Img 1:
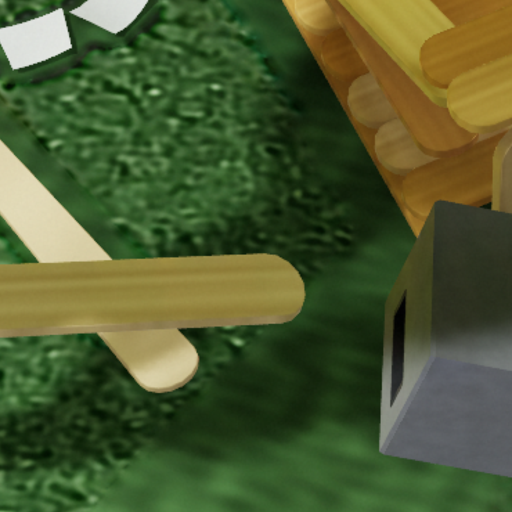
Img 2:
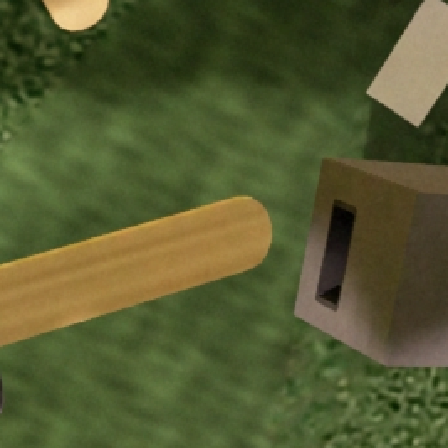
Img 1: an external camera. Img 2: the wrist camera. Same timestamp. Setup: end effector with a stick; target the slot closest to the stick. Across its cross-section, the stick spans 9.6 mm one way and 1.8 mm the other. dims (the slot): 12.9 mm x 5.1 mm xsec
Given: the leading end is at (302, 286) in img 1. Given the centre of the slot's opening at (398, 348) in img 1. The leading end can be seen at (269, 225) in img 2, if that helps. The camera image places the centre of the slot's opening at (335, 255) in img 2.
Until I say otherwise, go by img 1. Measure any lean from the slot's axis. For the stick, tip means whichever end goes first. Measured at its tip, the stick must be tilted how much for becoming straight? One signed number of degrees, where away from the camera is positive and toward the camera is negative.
-12°

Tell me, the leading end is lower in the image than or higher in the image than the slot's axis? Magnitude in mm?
Higher, 5.2 mm

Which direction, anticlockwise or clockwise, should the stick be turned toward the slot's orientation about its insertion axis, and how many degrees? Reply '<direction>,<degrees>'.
clockwise,4

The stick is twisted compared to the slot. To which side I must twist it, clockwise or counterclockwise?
Clockwise

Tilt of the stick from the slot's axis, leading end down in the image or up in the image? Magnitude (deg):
Up, 12 degrees

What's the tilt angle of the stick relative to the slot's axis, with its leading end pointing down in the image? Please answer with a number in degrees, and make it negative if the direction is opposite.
-12
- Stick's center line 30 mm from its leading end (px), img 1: (68, 297)
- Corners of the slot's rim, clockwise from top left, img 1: (405, 294), (402, 380), (391, 402), (394, 316)
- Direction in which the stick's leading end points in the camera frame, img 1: [0.94, -0.08, 0.34]
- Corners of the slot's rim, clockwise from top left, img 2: (334, 204), (354, 213), (337, 305), (317, 295)
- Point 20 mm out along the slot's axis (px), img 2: (207, 249)
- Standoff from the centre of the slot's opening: 13.2 mm
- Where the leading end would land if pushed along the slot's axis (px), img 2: (353, 229)
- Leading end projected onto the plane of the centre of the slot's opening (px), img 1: (405, 306)
